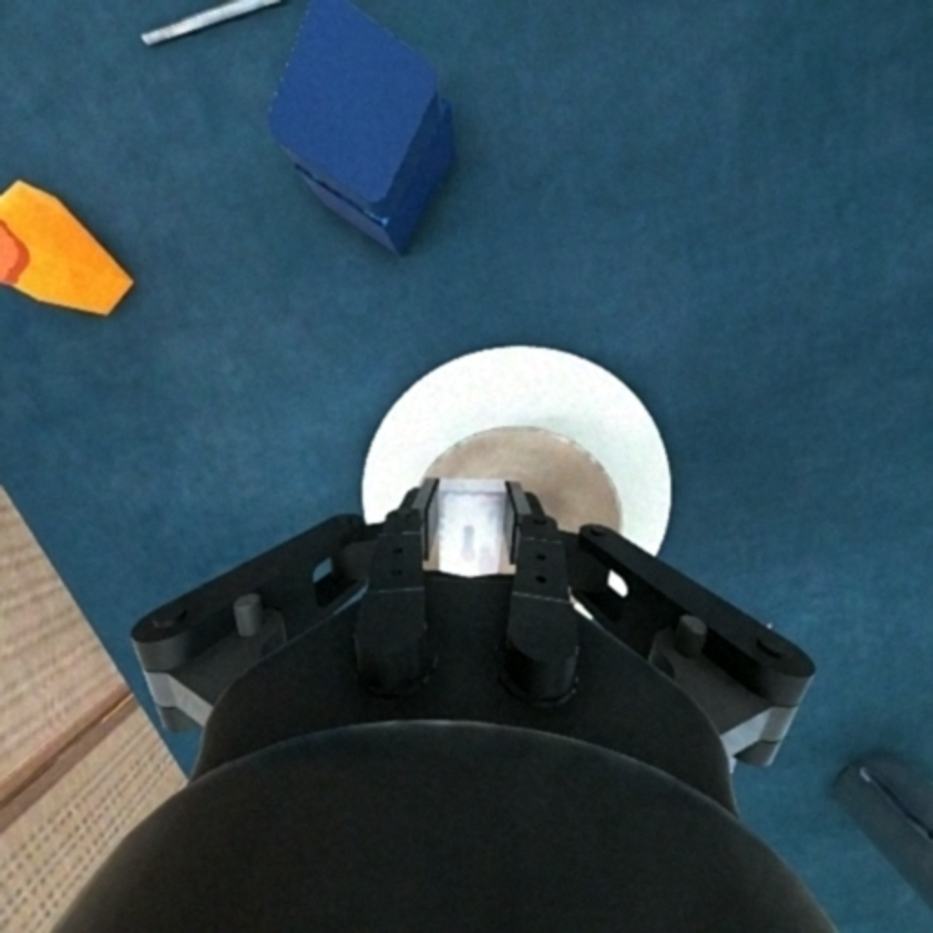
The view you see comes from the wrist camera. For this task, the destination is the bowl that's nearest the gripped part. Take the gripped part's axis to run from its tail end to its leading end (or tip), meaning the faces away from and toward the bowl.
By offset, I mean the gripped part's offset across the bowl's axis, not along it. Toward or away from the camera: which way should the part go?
Away from the camera
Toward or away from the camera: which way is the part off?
Toward the camera
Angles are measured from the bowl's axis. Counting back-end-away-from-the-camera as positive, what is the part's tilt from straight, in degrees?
14 degrees
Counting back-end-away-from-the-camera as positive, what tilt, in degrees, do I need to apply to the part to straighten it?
-14 degrees
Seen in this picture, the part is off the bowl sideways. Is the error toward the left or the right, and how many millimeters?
Toward the left, 22.9 mm
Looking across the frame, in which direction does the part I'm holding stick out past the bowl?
To the left.
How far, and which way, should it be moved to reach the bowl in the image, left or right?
22.9 mm right
